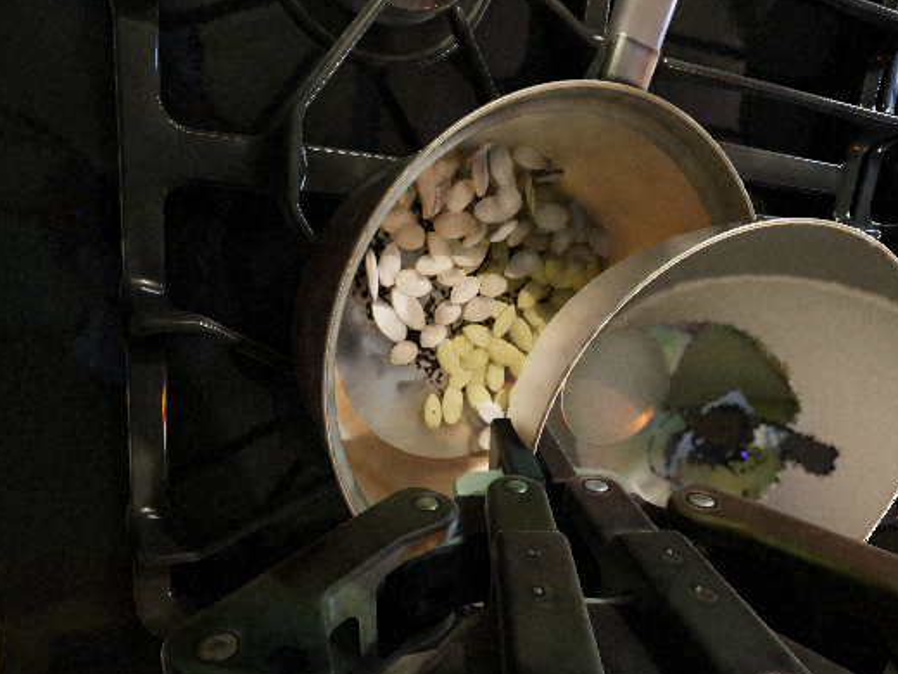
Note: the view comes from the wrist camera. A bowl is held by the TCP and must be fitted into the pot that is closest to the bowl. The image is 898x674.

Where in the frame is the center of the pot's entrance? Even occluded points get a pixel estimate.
[576, 370]

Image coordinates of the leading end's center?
[614, 388]

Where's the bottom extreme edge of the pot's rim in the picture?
[486, 600]

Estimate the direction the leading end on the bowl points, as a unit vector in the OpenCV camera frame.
[-0.27, -0.36, 0.89]

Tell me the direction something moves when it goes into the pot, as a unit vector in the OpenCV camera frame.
[-0.39, -0.27, 0.88]

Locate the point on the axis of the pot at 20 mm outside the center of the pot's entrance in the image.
[615, 384]

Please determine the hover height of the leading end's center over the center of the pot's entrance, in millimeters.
9.0 mm

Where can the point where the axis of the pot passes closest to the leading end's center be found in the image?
[593, 376]

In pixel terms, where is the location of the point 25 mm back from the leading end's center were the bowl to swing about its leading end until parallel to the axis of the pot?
[669, 408]

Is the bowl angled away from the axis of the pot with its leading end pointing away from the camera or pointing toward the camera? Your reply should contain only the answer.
away

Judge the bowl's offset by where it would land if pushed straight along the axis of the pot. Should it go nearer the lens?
Yes

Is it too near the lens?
No
